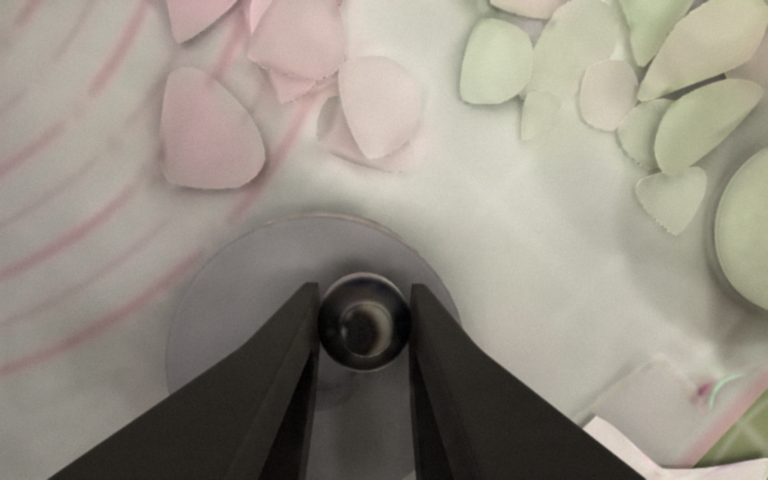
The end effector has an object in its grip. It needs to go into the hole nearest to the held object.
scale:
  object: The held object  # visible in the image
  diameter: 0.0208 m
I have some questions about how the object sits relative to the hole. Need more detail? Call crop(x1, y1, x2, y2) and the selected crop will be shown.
crop(220, 110, 590, 480)
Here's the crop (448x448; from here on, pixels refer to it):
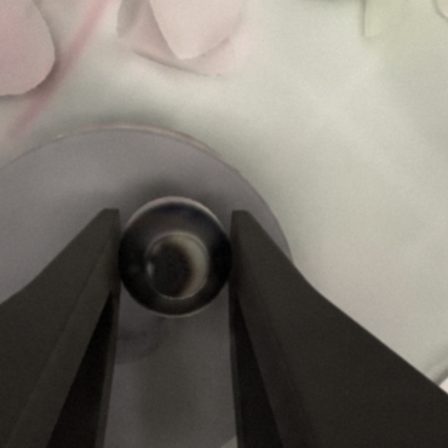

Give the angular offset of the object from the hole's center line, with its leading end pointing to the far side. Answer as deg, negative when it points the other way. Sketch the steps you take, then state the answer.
If it were straight, the object would be seen about 14° from end-on
It's seen about 4° from end-on
Its tail end leans 14 - 4 = 10° to the near side, so its leading end points to the far side
=> +10

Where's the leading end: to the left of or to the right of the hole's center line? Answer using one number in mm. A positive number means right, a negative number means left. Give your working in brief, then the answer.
Leading end at [173, 250], hole at [118, 310]
Gap along the axis ≈ 4.2 mm
Pushed straight in, it lands at [173, 245]
Its miss has a component of 48.7 px right
Scale that way ≈ 4.99 px/mm
Offset = 48.7 / 4.99 = 9.8 mm
=> +9.8

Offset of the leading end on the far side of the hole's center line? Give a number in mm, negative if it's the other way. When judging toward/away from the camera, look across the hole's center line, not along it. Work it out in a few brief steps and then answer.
Leading end at [173, 250], hole at [118, 310]
Gap along the axis ≈ 4.2 mm
Pushed straight in, it lands at [173, 245]
Its miss has a component of 68.3 px to the near side
Scale that way ≈ 4.85 px/mm
Offset = 68.3 / 4.85 = 14.1 mm
=> -14.1

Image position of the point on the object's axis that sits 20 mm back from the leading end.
[175, 259]

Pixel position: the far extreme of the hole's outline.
[114, 364]

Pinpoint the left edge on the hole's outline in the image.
[61, 306]

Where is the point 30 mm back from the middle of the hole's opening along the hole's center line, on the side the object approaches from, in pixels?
[106, 376]

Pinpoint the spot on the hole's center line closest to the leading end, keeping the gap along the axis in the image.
[117, 317]

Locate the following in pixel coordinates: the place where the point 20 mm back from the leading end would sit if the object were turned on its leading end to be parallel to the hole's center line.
[175, 281]

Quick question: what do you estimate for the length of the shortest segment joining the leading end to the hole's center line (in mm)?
17.1 mm

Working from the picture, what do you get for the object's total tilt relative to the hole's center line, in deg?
10°
